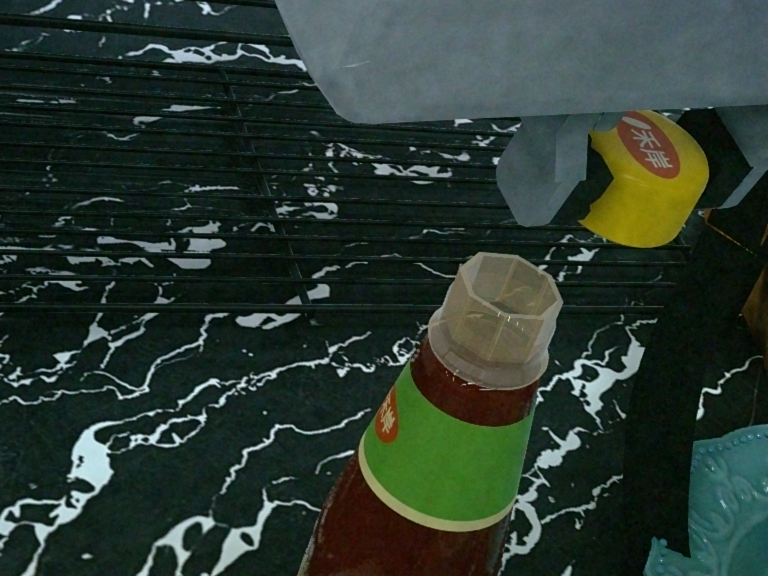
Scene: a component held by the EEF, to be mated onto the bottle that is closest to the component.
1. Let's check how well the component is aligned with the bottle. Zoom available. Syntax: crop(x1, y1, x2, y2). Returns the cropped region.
crop(418, 70, 768, 420)
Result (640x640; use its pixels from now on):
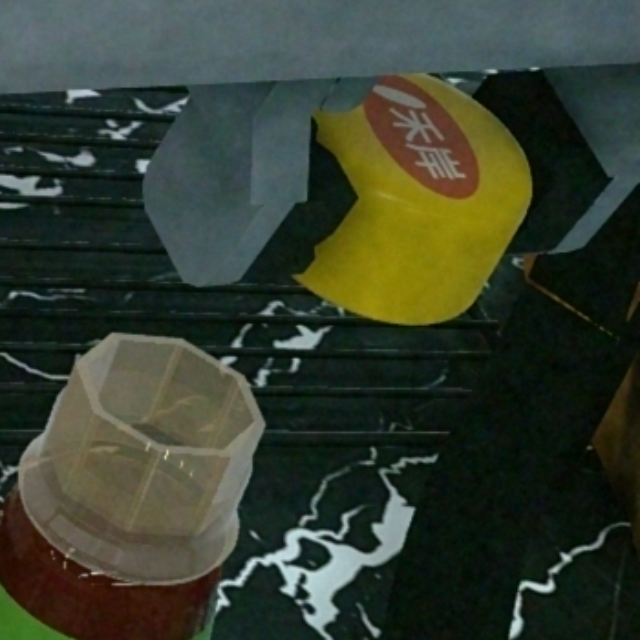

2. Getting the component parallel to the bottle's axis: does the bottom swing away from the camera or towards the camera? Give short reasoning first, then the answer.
If it were straight, the component would be seen about 60° from end-on
It's seen about 56° from end-on
Its top leans 60 - 56 = 4° towards the camera, so its bottom points away from the camera
Final answer: Towards

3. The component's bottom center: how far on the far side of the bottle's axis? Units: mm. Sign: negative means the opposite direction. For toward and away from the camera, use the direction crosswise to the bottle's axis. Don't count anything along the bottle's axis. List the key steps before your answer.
Bottom at x=363, y=238, bottle at x=170, y=393
Gap along the axis ≈ 28.1 mm
Pushed straight on, it lands at x=288, y=411
Its miss has a component of 28.5 px away from the camera
Scale that way ≈ 4.37 px/mm
Offset = 28.5 / 4.37 = 6.5 mm
Final answer: 6.5

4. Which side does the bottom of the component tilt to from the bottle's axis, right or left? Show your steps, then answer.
Bottom at x=363, y=238
10 mm back along its center line: x=396, y=178
If it were straight, that would be at x=392, y=172
The difference has a component of 5.5 px right
At about 8.32 px/mm, that's 5.5 / 8.32 = 0.7 mm
Its top leans asin(0.7 / 10) = 4° that way, so its bottom points left
Final answer: Left

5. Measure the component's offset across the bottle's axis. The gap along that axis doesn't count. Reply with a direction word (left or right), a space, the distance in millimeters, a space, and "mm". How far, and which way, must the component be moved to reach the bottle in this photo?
left 14.9 mm

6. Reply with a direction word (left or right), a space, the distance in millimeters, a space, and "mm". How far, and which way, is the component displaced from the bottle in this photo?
right 14.9 mm
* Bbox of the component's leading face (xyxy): [245, 156, 480, 326]
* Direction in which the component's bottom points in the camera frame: [-0.29, 0.69, 0.66]
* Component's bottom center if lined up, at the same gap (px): x=240, y=218
